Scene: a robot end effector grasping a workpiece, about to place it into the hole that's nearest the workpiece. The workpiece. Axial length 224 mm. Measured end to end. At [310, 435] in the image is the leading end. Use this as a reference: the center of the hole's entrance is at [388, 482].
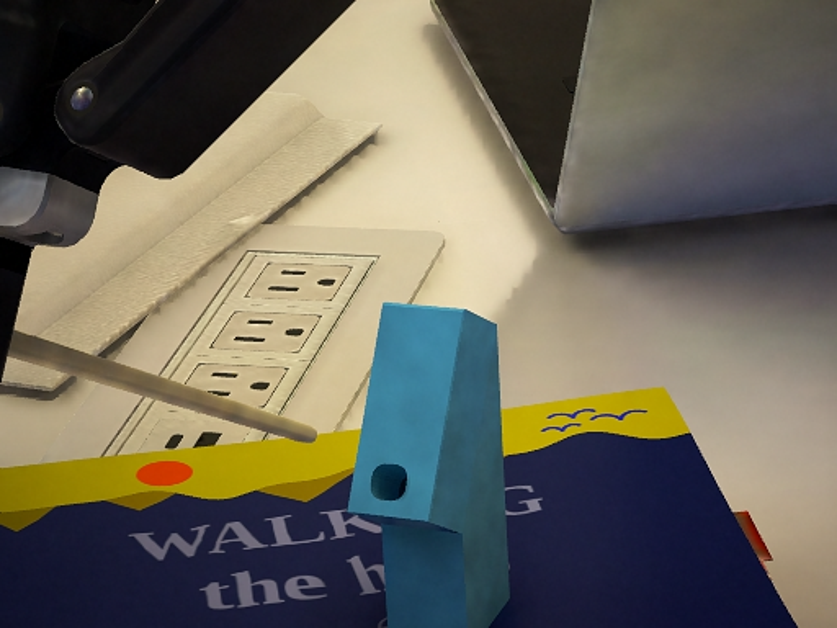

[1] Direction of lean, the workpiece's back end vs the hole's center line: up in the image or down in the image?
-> Down

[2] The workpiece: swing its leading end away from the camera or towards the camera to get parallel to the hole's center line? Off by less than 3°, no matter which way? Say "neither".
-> neither

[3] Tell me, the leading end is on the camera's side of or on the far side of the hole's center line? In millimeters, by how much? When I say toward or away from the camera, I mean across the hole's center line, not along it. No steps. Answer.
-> 6.8 mm to the far side

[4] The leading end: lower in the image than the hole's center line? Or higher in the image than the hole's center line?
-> Higher

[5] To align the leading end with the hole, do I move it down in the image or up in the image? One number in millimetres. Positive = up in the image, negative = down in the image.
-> -3.5

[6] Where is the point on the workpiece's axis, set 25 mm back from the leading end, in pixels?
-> [250, 417]

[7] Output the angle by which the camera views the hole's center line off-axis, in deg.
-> 28.7

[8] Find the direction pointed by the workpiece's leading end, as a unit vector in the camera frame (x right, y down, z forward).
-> [0.46, 0.18, 0.87]

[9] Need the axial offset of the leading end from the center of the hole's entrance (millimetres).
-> 26.1

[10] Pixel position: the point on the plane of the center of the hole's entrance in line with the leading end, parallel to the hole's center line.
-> [368, 457]

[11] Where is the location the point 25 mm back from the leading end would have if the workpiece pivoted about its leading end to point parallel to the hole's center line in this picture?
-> [252, 413]
